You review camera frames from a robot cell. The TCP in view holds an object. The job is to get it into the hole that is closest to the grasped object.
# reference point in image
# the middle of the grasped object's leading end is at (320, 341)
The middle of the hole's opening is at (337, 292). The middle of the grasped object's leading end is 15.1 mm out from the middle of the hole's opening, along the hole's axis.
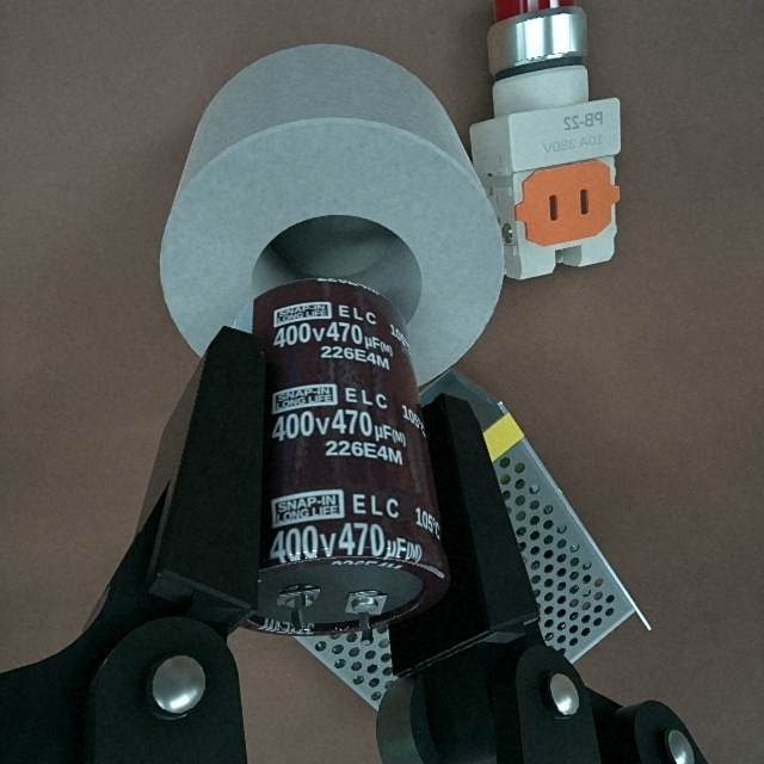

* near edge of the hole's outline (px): (334, 214)
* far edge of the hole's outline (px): (340, 356)
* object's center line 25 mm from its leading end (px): (326, 461)
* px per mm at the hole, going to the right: 5.0
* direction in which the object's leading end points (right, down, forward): [-0.10, -0.78, 0.62]
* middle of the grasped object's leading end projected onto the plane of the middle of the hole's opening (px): (318, 292)
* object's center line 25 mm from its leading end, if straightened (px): (324, 449)
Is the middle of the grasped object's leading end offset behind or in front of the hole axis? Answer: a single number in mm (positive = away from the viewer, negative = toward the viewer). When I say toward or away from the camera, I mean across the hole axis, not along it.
-0.3
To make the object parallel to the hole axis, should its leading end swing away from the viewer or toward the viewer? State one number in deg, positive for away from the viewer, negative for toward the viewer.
7.1
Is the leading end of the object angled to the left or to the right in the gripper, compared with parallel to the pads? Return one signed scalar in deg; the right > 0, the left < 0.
0.0
